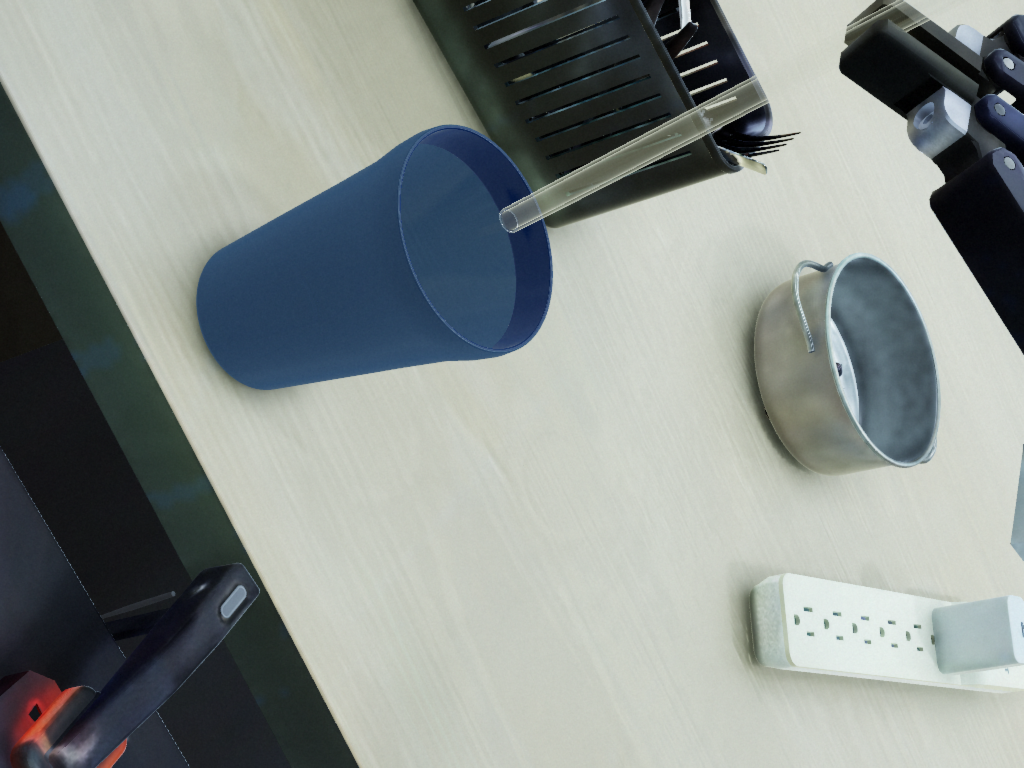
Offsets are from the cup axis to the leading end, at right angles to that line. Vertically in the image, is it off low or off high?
High
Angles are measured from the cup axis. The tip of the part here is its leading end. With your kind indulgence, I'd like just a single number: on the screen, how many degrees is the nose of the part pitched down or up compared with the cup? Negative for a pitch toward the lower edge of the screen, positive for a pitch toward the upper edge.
-6°
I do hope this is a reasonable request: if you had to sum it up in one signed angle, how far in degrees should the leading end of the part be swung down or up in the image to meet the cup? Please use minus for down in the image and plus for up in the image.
+6°
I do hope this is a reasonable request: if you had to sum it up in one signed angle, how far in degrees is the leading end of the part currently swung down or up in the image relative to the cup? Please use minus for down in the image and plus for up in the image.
-6°
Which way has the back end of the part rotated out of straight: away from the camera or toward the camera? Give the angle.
Toward the camera, 5°
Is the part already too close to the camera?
Yes
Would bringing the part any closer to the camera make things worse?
Yes
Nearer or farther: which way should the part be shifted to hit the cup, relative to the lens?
Farther
